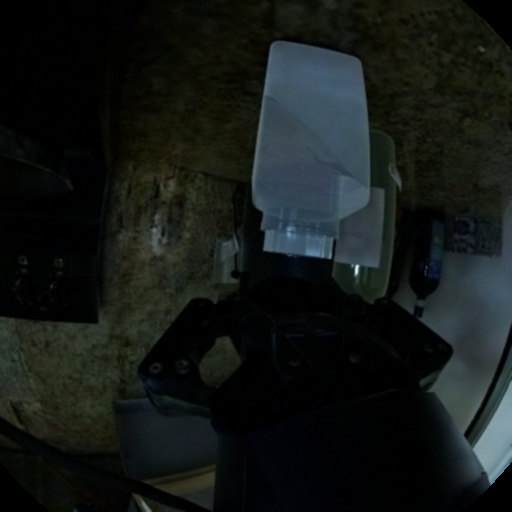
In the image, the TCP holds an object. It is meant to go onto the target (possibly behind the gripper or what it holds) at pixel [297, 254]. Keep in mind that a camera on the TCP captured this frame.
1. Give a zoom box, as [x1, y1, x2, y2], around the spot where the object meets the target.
[210, 210, 380, 380]
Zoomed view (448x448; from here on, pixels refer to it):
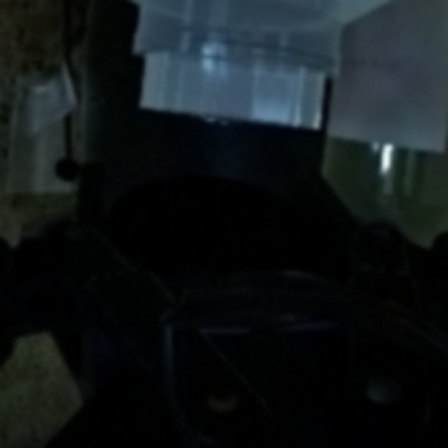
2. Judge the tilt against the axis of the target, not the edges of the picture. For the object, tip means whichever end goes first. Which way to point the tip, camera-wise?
Away from the camera.
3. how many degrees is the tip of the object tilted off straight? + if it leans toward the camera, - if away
+21.7°
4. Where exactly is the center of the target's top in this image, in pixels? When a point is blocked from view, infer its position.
(230, 117)
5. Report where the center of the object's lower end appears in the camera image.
(209, 225)
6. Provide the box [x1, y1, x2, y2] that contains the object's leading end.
[102, 173, 314, 294]
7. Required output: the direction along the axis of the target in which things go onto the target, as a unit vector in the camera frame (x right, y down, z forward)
[0.11, -0.99, -0.05]
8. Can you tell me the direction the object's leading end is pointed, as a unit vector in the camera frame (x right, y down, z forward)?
[0.02, -0.91, -0.40]
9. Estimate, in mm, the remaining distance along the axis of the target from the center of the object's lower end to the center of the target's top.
28.0 mm
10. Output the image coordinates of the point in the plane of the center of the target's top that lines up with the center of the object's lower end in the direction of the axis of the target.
(223, 117)
